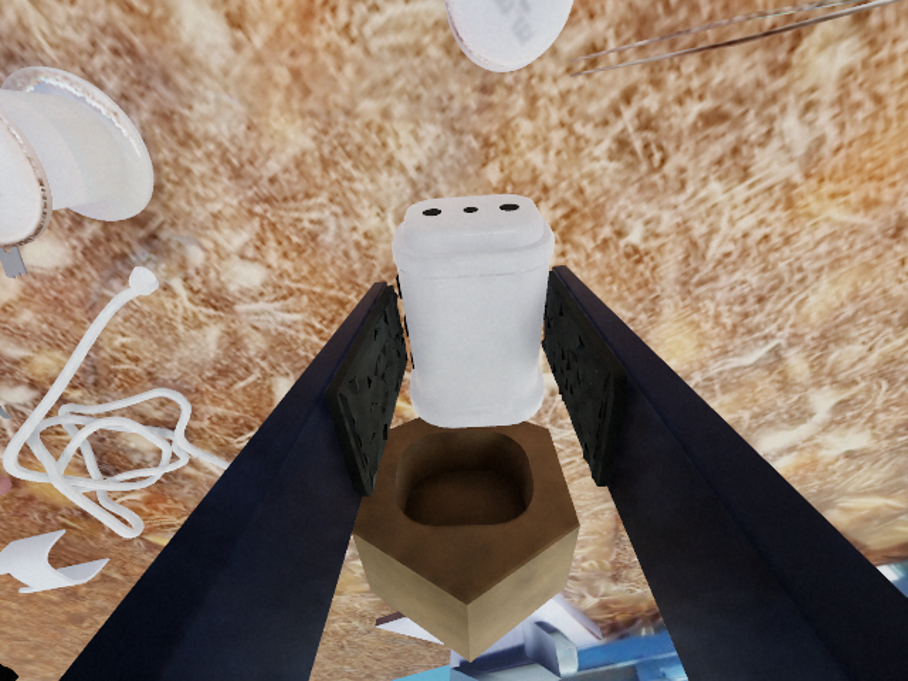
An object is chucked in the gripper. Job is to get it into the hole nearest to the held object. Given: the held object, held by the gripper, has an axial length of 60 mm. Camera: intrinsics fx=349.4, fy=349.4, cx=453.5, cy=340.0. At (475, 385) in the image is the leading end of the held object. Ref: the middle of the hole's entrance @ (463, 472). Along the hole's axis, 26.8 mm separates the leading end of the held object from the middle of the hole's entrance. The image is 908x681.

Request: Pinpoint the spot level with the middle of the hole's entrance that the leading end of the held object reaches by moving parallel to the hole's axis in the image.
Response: (476, 442)
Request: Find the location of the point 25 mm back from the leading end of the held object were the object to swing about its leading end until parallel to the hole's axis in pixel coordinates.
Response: (474, 320)
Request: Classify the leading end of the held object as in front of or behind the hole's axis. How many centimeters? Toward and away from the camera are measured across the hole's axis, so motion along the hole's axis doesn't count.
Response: 1.4 cm behind
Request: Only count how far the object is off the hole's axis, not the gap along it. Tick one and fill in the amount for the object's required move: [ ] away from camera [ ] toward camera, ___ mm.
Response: Toward camera, 14 mm
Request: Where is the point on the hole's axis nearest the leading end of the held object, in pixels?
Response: (460, 413)
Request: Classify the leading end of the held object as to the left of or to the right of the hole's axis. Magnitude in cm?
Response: 0.5 cm right
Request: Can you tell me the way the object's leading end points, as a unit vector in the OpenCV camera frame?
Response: [0.06, 0.77, 0.64]
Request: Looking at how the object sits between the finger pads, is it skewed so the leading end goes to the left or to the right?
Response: left
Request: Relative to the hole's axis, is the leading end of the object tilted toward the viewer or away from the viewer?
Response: away
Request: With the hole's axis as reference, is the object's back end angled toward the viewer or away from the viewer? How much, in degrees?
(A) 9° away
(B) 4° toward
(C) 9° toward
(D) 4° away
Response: C
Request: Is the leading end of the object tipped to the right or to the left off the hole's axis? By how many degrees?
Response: 1° right
